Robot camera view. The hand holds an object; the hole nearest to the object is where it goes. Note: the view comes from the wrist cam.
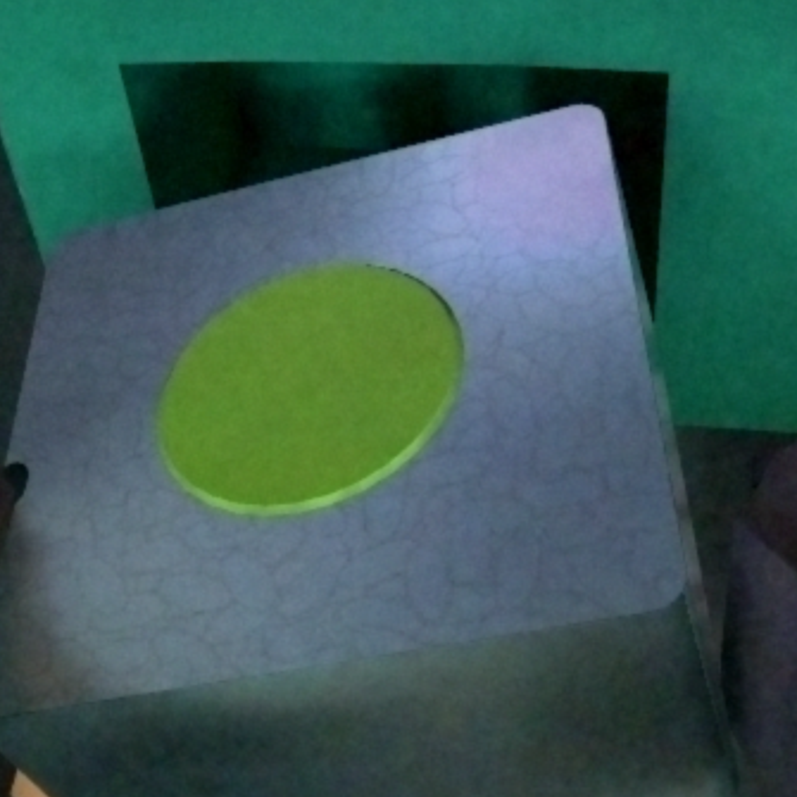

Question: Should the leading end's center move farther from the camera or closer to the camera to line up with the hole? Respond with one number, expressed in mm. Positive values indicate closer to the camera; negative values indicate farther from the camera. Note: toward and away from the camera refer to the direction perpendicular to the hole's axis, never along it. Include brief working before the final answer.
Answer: Leading end at (363, 282), hole at (395, 198)
Gap along the axis ≈ 9.7 mm
Pushed straight in, it lands at (388, 198)
Its miss has a component of 1.7 px farther from the camera
Scale that way ≈ 10.42 px/mm
Offset = 1.7 / 10.42 = 0.2 mm
Answer: 0.2
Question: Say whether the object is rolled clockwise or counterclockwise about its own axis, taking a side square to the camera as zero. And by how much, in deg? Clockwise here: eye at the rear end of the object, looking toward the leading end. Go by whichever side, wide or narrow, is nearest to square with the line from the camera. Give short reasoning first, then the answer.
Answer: Across its leading end, its midline runs from (119, 338) to (629, 222)
Square to the camera, that would run from (97, 283) to (630, 282)
So it's rolled about 17° counterclockwise
Answer: 17 degrees counterclockwise
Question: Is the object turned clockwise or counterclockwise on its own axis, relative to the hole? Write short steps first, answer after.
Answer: Across its leading end, its midline runs from (119, 338) to (629, 222)
Matched to the hole, that would run from (102, 303) to (632, 261)
So it's rolled about 11° counterclockwise
Answer: Counterclockwise
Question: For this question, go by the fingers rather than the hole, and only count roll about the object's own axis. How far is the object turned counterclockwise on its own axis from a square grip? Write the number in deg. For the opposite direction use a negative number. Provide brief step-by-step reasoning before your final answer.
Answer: Across its leading end, its midline runs from (119, 338) to (629, 222)
Square in the fingers, that would run from (98, 288) to (631, 277)
So it's rolled about 16° counterclockwise
Answer: 16
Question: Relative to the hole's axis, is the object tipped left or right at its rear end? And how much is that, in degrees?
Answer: 11 degrees right
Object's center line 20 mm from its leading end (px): (363, 510)
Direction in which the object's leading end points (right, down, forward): [0.01, -0.75, 0.66]
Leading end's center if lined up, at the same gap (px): (370, 283)
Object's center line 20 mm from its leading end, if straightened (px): (300, 497)
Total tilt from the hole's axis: 11 degrees
